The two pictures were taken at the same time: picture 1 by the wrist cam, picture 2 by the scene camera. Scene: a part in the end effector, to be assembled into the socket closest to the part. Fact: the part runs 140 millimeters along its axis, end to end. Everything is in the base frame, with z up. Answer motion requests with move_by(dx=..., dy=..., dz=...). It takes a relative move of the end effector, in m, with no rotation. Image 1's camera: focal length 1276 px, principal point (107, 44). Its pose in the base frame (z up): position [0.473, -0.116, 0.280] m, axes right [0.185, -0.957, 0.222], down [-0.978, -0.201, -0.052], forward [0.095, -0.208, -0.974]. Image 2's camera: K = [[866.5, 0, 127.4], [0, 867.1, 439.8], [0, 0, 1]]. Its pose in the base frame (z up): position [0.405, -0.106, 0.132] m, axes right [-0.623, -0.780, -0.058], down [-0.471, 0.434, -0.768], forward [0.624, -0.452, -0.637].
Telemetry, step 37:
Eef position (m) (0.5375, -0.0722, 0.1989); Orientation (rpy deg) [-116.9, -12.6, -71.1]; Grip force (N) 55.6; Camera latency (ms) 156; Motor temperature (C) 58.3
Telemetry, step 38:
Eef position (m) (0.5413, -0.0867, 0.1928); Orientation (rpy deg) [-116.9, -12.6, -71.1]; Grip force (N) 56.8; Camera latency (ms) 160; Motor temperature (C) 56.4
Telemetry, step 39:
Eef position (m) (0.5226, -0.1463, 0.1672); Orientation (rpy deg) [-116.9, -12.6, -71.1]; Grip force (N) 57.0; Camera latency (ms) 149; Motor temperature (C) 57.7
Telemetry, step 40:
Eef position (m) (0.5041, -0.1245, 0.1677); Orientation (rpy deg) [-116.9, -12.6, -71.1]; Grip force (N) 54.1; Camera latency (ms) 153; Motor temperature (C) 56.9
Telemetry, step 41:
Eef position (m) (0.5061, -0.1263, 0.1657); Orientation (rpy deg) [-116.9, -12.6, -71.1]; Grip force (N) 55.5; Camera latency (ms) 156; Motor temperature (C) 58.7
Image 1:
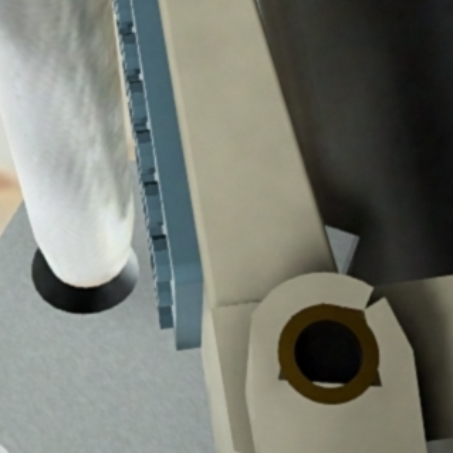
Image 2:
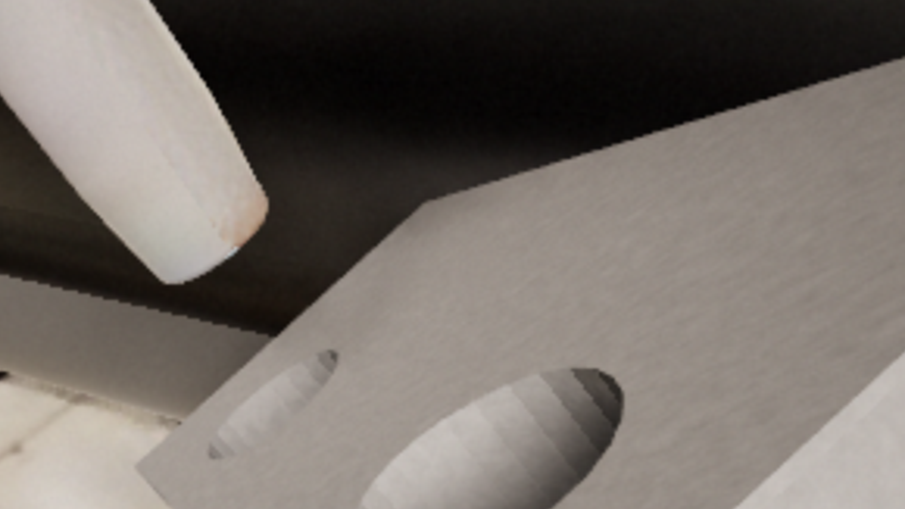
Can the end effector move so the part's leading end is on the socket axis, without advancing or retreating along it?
move_by(dx=0.0070, dy=0.0007, dz=-0.0065)

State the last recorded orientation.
[-116.9, -12.6, -71.1]

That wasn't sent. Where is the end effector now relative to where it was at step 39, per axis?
(-0.0165, 0.0200, -0.0015)
